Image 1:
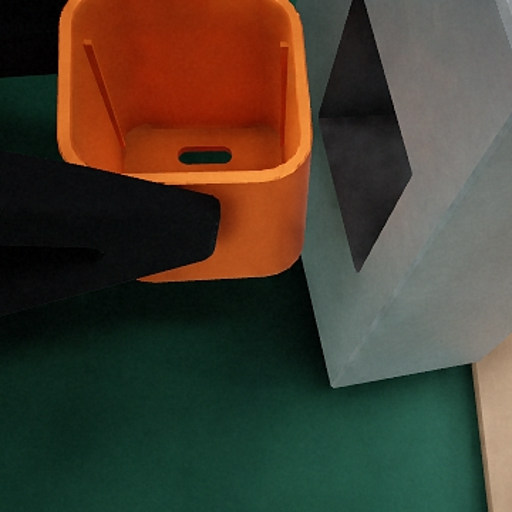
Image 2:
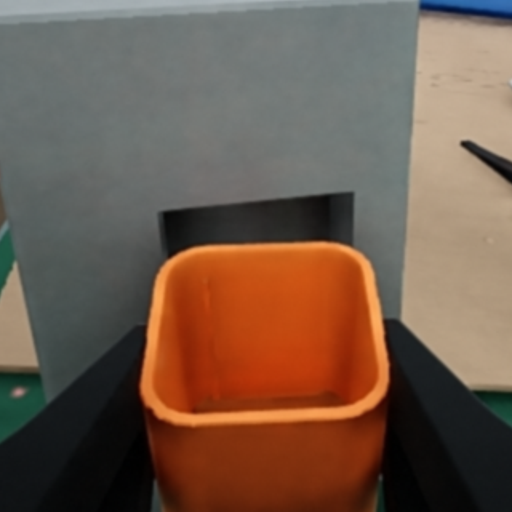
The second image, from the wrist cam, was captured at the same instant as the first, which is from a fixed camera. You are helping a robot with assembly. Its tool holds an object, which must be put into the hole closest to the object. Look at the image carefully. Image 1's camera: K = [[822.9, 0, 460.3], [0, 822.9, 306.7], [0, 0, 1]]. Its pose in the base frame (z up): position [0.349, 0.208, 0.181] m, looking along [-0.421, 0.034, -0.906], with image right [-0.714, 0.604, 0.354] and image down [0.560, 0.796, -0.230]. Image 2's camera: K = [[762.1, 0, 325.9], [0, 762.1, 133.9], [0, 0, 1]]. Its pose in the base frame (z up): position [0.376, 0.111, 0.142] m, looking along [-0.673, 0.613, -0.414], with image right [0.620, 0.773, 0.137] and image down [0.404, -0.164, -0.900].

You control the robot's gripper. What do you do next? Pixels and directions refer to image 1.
Tilt the object's back end 3 deg toward the bottom of the picture and 9 deg nearer to the camera, pivoting on its leading end. Then guide it straight in.
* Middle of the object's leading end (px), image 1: [304, 144]
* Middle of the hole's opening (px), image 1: [357, 141]
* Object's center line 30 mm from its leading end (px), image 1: [99, 146]
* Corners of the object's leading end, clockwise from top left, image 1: [301, 1], [317, 160], [305, 263], [294, 132]
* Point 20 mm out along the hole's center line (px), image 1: [231, 148]
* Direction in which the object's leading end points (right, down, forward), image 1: [0.97, -0.06, 0.25]
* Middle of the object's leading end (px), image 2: [267, 321]
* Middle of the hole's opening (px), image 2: [261, 288]
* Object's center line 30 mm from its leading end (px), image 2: [269, 489]
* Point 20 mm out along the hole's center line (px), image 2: [278, 368]
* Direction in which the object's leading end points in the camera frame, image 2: [-0.07, -0.54, 0.84]
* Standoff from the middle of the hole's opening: 9 mm
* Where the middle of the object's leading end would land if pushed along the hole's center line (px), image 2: [261, 289]
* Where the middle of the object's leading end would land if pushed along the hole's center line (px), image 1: [357, 140]
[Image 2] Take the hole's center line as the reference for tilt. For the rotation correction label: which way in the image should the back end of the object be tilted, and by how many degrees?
Right, 8°
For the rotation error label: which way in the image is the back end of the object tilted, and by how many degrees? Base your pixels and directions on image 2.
Left, 8°
